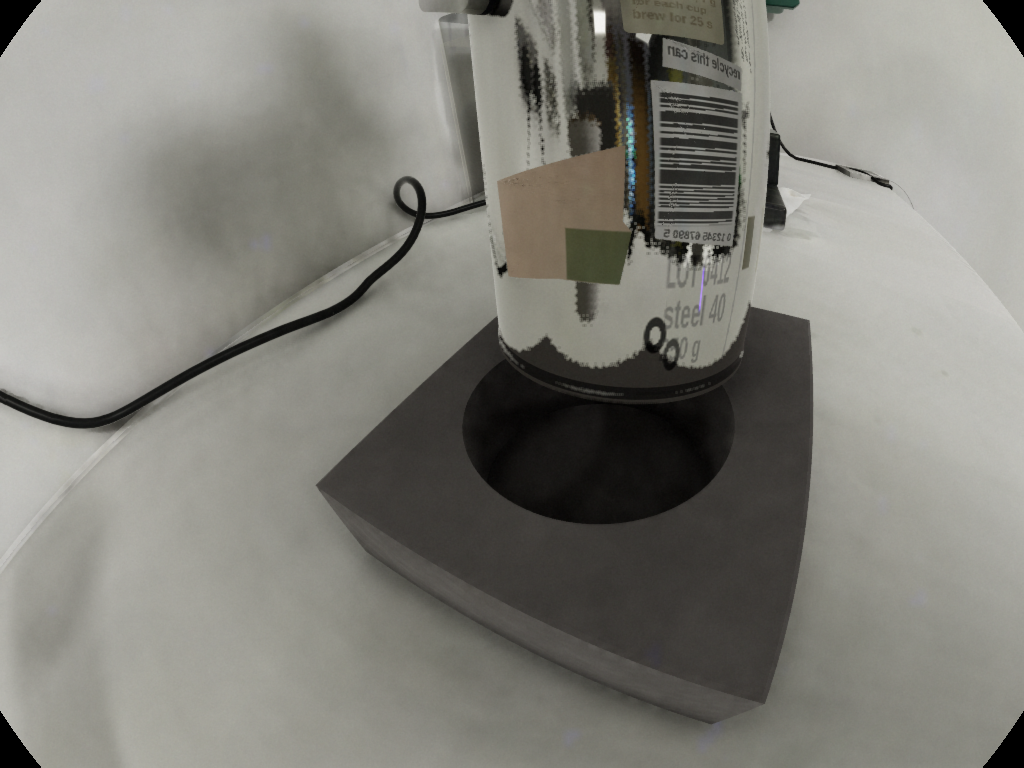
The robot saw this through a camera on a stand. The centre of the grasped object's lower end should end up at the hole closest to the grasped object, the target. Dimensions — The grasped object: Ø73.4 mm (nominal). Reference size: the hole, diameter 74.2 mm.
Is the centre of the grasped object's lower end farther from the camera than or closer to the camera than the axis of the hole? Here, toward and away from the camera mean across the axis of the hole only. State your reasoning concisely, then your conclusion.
Bottom at (621, 330), hole at (598, 405)
Gap along the axis ≈ 8.9 mm
Pushed straight in, it lands at (621, 354)
Its miss has a component of 50.6 px farther from the camera
Scale that way ≈ 2.15 px/mm
Offset = 50.6 / 2.15 = 23.5 mm
So: farther
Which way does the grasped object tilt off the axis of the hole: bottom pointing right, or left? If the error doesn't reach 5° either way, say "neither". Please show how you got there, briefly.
Bottom at (621, 330)
50 mm back along its center line: (624, 158)
If it were straight, that would be at (616, 160)
The difference has a component of 9.4 px right
At about 3.94 px/mm, that's 9.4 / 3.94 = 2.4 mm
Its top leans asin(2.4 / 50) = 3° that way, so its bottom points left
So: neither
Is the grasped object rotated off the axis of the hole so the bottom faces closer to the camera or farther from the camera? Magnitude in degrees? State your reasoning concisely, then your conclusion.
Bottom at (621, 330)
50 mm back along its center line: (624, 158)
If it were straight, that would be at (616, 160)
The difference has a component of 2.8 px farther from the camera
At about 0.62 px/mm, that's 2.8 / 0.62 = 4.5 mm
Its top leans asin(4.5 / 50) = 5° that way, so its bottom points closer to the camera
So: closer, 5°
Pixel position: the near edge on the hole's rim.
(590, 524)
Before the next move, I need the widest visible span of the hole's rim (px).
271 px
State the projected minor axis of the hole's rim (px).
191 px
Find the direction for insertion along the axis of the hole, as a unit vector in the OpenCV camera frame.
[0.14, 0.77, 0.62]
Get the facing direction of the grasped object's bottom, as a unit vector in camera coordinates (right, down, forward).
[0.08, 0.83, 0.56]
